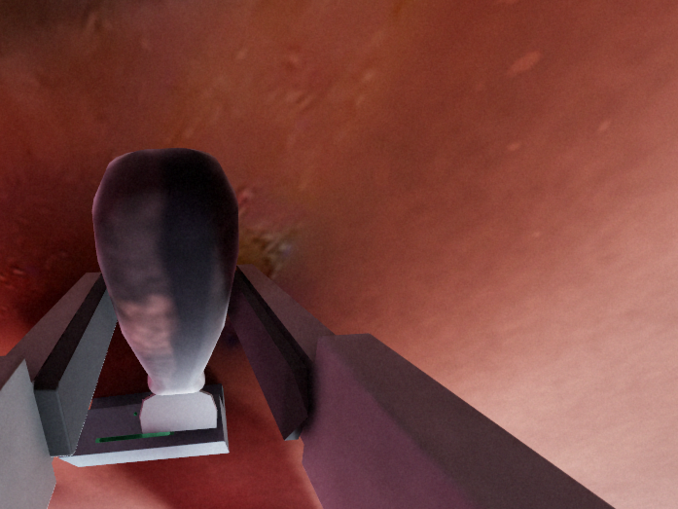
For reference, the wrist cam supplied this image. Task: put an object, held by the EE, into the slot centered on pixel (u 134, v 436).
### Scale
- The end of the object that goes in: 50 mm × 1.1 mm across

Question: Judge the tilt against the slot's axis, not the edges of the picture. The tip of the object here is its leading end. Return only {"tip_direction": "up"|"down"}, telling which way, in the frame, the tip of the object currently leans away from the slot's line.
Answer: {"tip_direction": "up"}

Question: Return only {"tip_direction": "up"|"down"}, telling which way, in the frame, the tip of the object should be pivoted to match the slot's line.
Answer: {"tip_direction": "down"}

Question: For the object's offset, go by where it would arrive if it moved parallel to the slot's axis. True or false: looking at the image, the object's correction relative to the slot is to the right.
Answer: False

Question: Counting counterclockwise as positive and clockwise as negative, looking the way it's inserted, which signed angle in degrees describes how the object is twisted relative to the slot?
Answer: 1.8°

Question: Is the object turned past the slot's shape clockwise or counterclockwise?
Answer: counterclockwise

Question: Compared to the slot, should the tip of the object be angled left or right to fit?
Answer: Right.

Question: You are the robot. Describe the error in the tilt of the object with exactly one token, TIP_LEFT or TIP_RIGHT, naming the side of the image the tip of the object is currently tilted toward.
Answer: TIP_LEFT
